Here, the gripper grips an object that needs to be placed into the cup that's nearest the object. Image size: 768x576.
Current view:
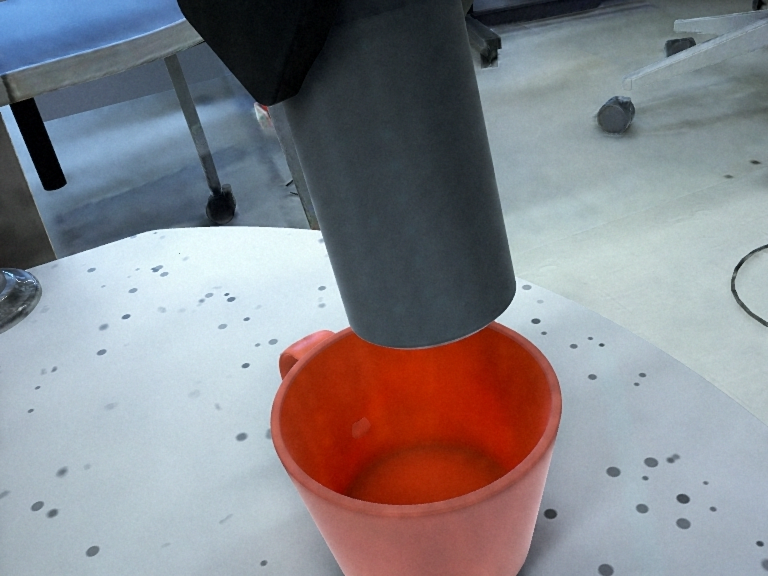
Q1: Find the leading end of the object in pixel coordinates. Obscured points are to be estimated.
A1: (433, 310)
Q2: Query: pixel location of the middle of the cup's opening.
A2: (413, 395)
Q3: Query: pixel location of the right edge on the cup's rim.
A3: (549, 379)
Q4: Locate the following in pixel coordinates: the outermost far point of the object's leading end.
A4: (429, 274)
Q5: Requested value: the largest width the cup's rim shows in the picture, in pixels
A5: 274
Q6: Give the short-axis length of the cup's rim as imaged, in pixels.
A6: 187
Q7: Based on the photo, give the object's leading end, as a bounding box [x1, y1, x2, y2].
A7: [353, 270, 516, 356]
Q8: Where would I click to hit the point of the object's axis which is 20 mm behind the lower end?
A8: (405, 198)
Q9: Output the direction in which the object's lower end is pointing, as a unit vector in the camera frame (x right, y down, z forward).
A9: [0.24, 0.87, 0.43]
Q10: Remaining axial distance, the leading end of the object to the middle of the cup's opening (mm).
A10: 28.9 mm
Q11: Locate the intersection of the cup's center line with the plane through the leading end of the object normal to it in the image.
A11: (396, 275)
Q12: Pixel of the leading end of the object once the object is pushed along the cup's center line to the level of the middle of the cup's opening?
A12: (447, 435)
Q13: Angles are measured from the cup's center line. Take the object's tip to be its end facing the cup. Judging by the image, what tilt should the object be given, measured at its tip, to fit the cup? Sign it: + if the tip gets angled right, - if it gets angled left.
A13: -7°
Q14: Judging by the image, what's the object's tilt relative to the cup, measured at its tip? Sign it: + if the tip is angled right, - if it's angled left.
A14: 7°
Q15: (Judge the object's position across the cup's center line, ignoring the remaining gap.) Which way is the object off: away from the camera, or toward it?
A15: toward
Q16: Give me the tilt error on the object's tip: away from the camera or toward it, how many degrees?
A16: Toward the camera, 8°
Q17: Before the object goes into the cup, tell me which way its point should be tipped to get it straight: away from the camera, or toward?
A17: Away
